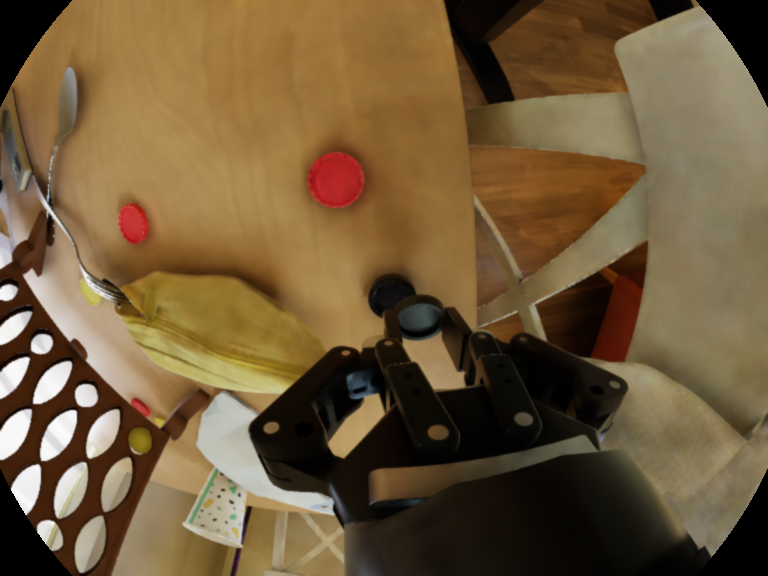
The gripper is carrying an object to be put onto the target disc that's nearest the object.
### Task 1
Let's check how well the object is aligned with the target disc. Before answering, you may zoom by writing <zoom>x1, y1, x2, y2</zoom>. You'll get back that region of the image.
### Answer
<zoom>300, 220, 470, 390</zoom>
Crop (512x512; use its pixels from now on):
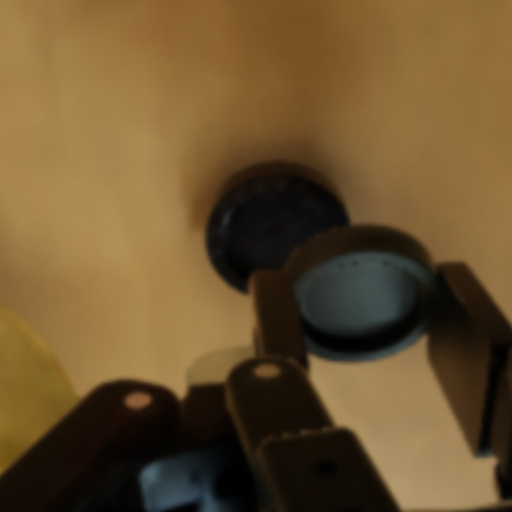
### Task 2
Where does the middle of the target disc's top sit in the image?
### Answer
[279, 241]
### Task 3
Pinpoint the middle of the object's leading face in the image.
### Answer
[357, 283]
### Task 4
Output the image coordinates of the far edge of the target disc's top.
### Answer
[288, 302]
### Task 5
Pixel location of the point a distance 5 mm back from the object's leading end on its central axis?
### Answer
[360, 301]
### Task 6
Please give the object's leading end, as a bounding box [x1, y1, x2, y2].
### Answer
[277, 222, 436, 337]
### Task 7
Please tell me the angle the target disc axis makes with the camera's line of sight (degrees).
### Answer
31 degrees
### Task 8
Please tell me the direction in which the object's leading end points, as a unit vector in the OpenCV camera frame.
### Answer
[-0.03, -0.63, 0.77]
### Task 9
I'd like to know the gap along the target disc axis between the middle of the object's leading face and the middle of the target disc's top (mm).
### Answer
17.2 mm
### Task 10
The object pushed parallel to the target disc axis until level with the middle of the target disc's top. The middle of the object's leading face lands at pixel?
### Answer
[348, 239]
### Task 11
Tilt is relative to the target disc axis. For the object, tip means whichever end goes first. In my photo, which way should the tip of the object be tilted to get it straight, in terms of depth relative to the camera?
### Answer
Away from the camera
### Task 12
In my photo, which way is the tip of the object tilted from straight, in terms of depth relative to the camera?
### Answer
Toward the camera
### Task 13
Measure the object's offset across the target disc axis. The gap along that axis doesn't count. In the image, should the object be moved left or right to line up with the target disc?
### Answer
Left
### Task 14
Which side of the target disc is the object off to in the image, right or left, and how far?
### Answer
Right, 14.8 mm
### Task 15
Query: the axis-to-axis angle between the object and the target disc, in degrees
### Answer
11 degrees
